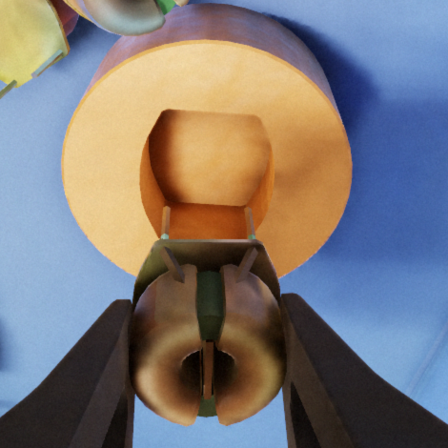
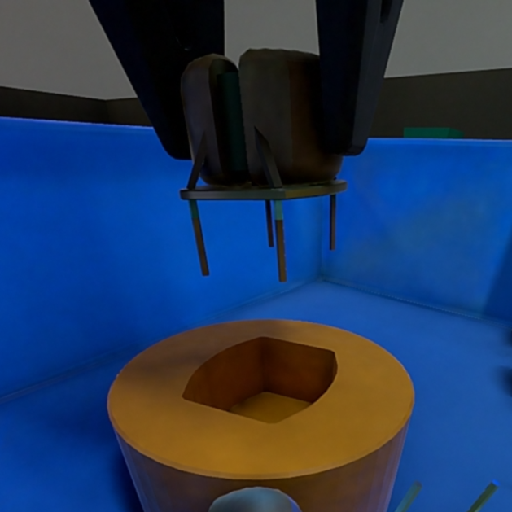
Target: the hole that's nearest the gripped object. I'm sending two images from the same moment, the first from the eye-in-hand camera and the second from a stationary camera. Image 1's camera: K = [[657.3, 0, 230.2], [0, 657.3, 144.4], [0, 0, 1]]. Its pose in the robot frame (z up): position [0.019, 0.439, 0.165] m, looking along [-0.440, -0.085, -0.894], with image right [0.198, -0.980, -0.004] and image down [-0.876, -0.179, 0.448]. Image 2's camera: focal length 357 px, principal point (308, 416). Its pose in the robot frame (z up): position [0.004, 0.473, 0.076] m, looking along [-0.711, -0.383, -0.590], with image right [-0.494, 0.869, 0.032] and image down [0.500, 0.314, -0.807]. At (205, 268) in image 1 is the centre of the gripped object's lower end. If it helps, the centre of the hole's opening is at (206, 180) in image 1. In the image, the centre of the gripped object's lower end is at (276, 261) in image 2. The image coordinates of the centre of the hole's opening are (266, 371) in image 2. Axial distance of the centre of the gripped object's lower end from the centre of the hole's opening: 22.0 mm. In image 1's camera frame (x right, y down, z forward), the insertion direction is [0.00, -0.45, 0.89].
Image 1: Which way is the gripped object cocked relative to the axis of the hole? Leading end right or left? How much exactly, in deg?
Left, 3°

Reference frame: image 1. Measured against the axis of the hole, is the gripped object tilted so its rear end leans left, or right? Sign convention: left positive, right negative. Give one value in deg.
-3

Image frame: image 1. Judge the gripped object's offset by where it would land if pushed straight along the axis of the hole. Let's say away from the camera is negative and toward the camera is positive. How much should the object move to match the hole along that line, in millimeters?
+7.6 mm

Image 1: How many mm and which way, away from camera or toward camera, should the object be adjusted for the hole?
7.6 mm toward the camera.

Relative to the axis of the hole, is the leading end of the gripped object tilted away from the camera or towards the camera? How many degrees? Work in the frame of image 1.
Away, 1°

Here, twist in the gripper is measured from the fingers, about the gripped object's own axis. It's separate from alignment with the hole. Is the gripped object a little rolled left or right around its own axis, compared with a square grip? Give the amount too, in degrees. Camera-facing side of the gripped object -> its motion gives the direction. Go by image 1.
Right, 3°

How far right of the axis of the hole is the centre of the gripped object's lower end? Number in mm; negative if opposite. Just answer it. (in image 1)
1.0

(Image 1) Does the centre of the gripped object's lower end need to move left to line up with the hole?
Yes
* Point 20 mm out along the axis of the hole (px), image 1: (203, 230)
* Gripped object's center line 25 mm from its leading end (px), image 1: (208, 359)
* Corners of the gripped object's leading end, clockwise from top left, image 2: (200, 276), (270, 246), (336, 249), (284, 282)
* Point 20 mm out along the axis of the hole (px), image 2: (263, 280)
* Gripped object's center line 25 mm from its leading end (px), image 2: (264, 101)
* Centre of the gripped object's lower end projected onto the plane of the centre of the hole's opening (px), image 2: (278, 357)
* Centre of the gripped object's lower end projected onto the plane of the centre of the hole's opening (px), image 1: (208, 209)

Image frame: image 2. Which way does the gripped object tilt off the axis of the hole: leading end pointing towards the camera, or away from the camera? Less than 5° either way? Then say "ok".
ok
